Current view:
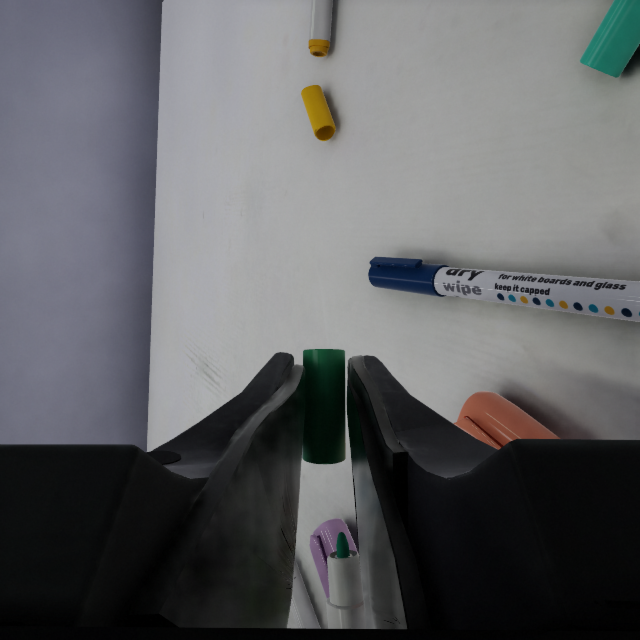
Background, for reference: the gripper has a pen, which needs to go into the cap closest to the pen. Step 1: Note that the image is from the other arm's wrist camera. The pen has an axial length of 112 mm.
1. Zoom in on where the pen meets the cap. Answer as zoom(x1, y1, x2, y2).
zoom(220, 370, 480, 630)
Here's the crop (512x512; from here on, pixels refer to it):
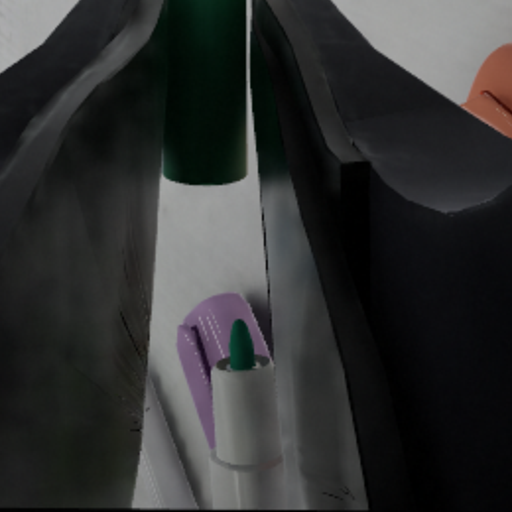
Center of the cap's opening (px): (204, 178)
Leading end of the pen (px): (238, 318)
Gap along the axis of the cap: 20.8 mm
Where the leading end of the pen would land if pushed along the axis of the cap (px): (238, 172)
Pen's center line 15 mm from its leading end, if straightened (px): (238, 427)
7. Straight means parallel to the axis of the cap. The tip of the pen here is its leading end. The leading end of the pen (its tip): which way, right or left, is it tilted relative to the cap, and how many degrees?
Left, 5°
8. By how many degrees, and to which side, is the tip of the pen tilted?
5° to the left
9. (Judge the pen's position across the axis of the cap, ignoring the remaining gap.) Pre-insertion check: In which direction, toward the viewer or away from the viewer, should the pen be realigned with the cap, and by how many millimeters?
Toward the viewer, 5.3 mm
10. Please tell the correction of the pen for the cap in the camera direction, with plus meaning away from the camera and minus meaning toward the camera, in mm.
-5.3 mm
